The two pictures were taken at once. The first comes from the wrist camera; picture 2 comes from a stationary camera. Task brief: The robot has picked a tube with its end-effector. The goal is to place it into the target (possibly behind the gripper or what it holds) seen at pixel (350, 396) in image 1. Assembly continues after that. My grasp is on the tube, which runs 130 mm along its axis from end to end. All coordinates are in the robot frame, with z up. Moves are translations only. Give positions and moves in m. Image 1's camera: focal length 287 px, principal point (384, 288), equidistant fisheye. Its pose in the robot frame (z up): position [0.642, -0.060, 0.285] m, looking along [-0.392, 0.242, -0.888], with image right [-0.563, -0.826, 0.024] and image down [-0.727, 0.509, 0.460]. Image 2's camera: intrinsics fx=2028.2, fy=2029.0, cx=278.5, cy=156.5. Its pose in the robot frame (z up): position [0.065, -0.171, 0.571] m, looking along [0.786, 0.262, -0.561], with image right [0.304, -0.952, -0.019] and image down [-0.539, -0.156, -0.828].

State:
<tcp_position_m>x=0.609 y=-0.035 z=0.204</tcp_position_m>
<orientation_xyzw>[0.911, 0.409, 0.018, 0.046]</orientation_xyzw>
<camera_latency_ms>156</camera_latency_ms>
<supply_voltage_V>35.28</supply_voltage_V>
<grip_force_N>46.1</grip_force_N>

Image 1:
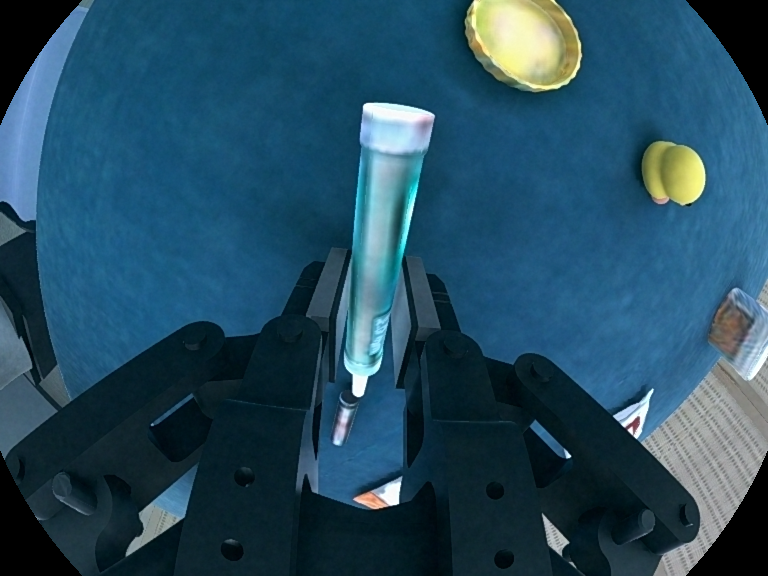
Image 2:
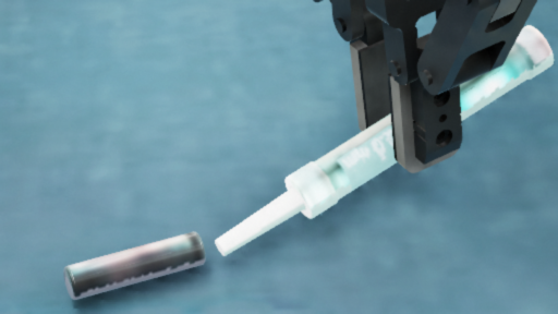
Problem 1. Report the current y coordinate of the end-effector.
-0.035
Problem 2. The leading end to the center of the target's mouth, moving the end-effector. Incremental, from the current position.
x=-0.001 y=0.006 z=0.000
